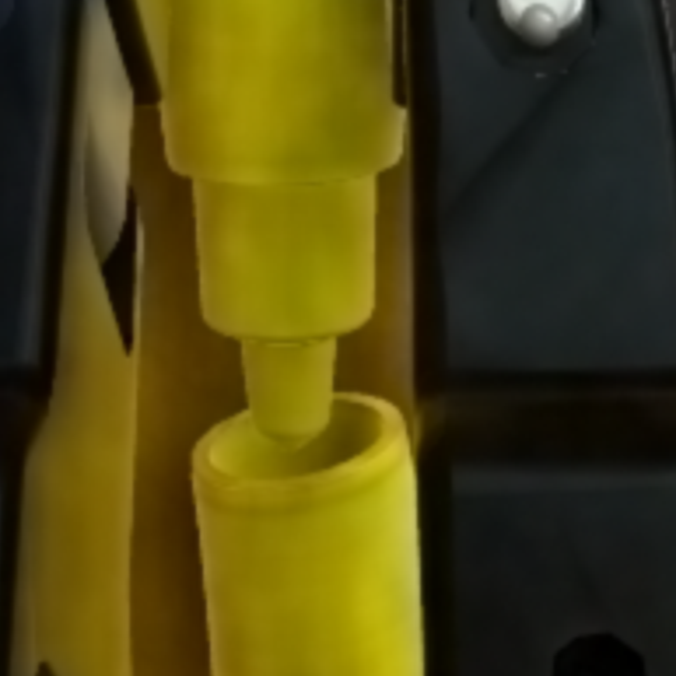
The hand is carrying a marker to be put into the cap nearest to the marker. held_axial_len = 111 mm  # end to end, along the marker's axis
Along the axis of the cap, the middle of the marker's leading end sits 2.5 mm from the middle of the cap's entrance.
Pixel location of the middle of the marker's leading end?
[290, 454]

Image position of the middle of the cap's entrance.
[296, 437]

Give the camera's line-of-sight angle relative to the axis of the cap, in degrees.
68

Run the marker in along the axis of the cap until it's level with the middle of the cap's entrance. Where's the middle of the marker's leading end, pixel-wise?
[296, 492]

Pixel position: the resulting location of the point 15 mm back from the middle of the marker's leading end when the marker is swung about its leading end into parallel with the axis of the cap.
[254, 227]

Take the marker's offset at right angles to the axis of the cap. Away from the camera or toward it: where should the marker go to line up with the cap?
Away from it

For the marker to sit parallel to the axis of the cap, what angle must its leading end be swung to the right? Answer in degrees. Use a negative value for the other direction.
8

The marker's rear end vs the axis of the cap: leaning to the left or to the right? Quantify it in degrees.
8° right
